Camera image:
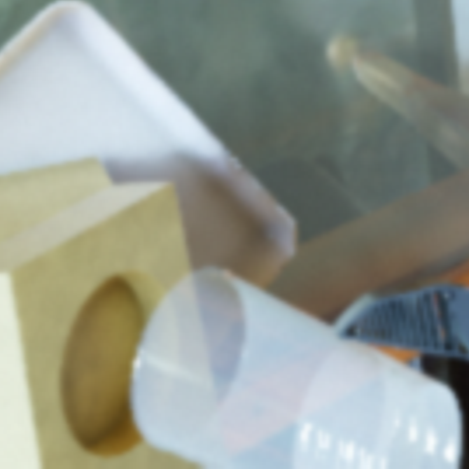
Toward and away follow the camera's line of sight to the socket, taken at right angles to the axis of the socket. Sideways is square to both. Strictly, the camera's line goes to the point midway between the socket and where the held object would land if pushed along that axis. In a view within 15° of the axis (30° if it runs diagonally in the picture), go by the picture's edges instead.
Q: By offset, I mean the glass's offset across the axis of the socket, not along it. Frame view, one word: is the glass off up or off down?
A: up
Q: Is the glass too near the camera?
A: No
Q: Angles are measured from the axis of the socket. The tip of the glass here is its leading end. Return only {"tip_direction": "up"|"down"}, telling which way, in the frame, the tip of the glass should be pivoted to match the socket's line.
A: {"tip_direction": "down"}
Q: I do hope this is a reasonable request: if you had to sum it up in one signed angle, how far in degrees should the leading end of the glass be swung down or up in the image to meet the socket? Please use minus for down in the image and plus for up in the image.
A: -13°
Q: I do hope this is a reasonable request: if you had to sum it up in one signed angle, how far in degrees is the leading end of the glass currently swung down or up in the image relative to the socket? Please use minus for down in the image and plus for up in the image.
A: +13°
